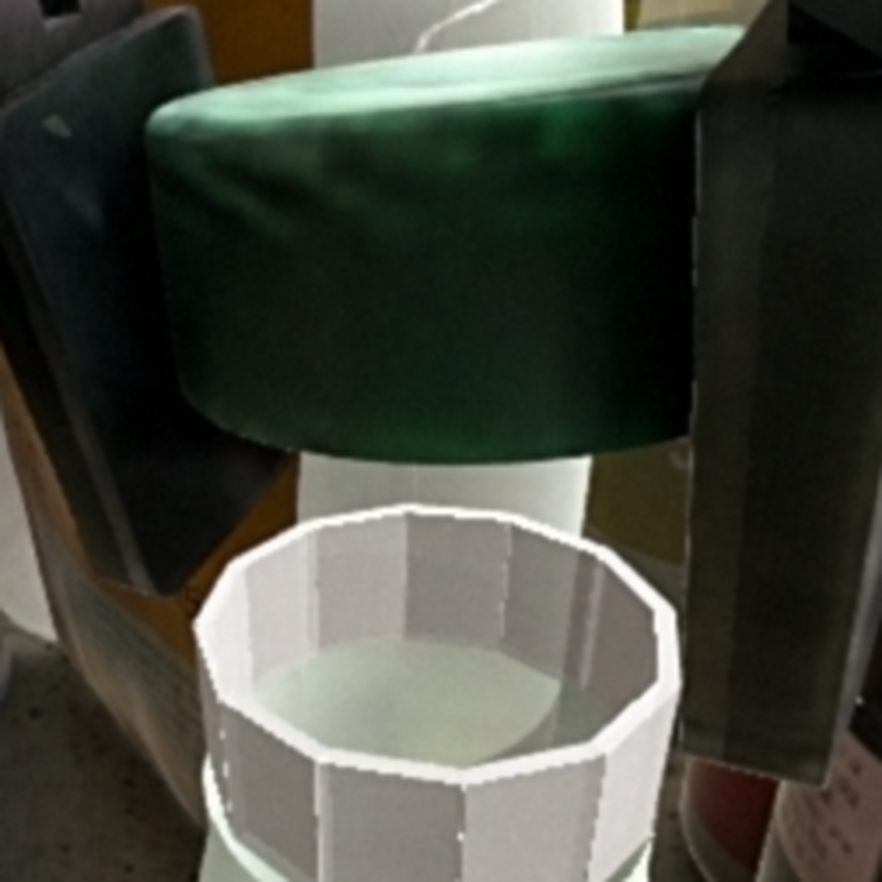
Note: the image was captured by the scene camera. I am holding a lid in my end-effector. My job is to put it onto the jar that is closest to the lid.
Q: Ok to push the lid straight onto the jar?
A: No. Swing the lid's upper end 3.5 degrees to the right and 2.3 degrees toward the viewer, pivoting on its leading end. Shift the lid 2.4 mm to the left and 3.7 mm toward the viewer. Then push it straight on.

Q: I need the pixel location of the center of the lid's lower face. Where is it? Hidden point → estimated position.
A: (476, 347)

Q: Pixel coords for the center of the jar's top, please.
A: (429, 618)

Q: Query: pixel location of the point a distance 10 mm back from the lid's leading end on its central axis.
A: (476, 194)

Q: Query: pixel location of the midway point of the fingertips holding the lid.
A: (450, 596)

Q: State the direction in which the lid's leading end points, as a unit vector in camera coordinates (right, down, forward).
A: [0.12, 0.87, 0.48]

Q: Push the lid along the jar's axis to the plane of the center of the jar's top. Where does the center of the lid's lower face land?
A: (461, 593)
